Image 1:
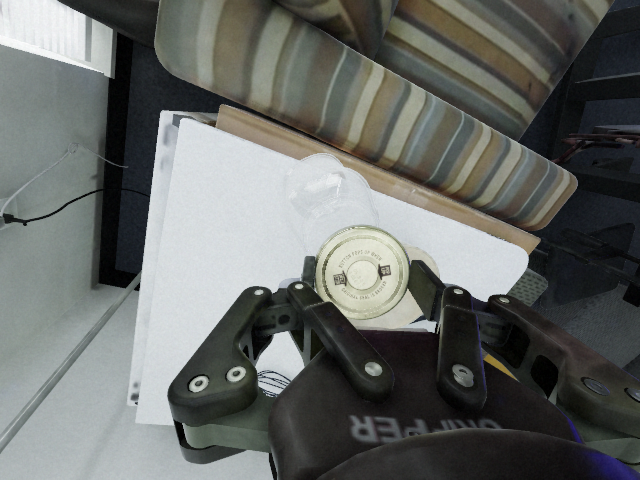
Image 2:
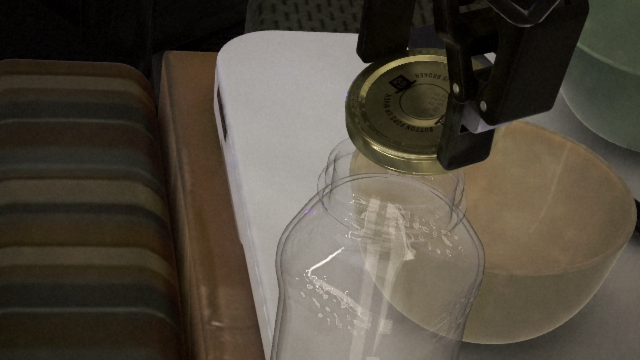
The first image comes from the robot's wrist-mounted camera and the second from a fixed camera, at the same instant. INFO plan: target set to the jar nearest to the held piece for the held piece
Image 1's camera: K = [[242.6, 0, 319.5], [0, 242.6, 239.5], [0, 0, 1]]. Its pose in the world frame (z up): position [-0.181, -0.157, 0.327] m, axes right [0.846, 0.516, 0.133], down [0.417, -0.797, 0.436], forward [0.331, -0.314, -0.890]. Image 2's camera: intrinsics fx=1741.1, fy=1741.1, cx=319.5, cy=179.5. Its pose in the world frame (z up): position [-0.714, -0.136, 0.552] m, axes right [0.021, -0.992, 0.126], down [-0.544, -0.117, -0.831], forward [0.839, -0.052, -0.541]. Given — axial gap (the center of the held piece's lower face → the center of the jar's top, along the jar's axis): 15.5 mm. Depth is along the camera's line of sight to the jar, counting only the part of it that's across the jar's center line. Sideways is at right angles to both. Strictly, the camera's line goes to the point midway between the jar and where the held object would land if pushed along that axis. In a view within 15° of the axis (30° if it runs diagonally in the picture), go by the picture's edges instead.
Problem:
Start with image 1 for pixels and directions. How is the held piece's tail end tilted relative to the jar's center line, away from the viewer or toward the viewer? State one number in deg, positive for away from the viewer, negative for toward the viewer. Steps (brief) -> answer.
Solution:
If it were straight, the held piece would be seen about 37° from end-on
It's seen about 20° from end-on
Its tail end leans 37 - 20 = 17° toward the viewer, so its leading end points away from the viewer
Answer: -17
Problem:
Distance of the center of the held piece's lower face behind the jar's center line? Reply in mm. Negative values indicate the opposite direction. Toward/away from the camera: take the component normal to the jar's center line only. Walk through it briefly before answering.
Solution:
Image 1: leading end at (359, 270), jar at (343, 240)
Image 2: leading end at (425, 118), jar at (397, 167)
Let g be the gap along the axis, d the offset away from image 1's camera, and s the offset to the right in image 1
s ≈ 0.5 mm
In image 1 it looks 24.4 mm out along the axis: 0.49 g + 0.87 d = 24.4
In image 2 it looks 22.5 mm out along the axis: 0.85 g + 0.48 d + 0.23 s = 22.5
Solving: g = 15.4 mm, d = 19.4 mm
Answer: 19.4
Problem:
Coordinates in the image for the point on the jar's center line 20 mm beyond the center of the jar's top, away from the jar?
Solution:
(350, 253)
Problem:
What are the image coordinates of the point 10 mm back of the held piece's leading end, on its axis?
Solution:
(362, 275)
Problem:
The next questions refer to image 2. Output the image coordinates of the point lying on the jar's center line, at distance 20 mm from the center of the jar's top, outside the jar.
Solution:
(404, 126)
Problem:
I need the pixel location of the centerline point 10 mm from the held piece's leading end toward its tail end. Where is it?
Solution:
(425, 100)
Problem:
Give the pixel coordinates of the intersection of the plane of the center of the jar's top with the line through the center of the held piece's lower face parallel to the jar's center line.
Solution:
(419, 149)
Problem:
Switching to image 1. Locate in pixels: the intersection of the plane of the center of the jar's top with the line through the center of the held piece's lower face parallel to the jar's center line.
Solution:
(354, 259)
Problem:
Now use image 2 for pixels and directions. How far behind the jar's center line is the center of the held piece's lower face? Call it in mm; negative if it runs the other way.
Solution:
17.6
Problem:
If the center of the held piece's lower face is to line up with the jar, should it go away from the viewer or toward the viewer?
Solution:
Toward
